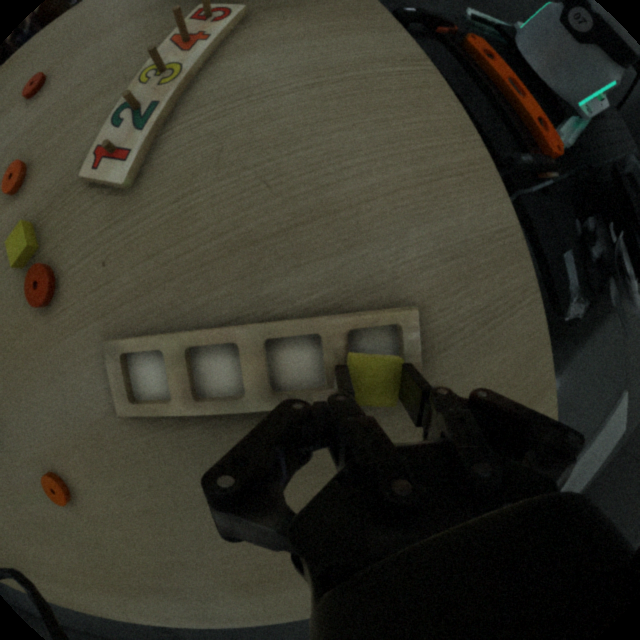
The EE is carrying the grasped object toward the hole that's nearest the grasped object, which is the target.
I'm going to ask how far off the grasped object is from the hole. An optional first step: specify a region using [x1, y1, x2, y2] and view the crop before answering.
[280, 290, 440, 450]
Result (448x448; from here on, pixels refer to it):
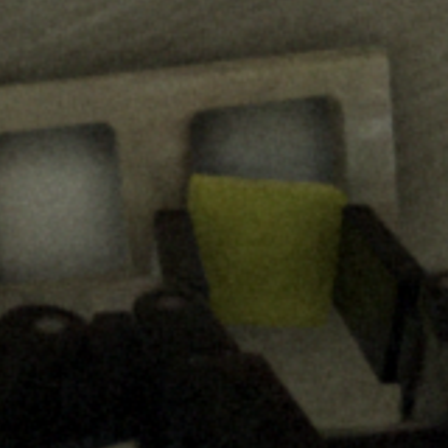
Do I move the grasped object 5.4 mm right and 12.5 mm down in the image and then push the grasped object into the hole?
No. That move goes the wrong way. Swing the grasped object's rear end 3° right and 3° up in the image, pivoting on its leading end. Twist it 11° counterclockwise, as seen from its rear end. Shift the grasped object 5.4 mm right and 12.5 mm up in the image. Then push it straight in.
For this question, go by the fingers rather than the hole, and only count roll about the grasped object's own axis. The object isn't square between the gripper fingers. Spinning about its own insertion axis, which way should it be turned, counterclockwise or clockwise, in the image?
counterclockwise
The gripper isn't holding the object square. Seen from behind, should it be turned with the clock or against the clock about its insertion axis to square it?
It should be turned against the clock.
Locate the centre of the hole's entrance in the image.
[273, 182]
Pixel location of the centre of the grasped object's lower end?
[254, 245]
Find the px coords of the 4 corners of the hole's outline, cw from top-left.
[186, 110], [342, 92], [351, 248], [201, 272]
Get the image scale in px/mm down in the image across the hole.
4.5
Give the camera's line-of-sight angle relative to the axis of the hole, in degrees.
19°
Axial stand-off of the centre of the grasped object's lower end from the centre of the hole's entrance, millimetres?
5.5 mm
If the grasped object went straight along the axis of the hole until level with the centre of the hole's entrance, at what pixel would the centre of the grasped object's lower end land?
[248, 239]
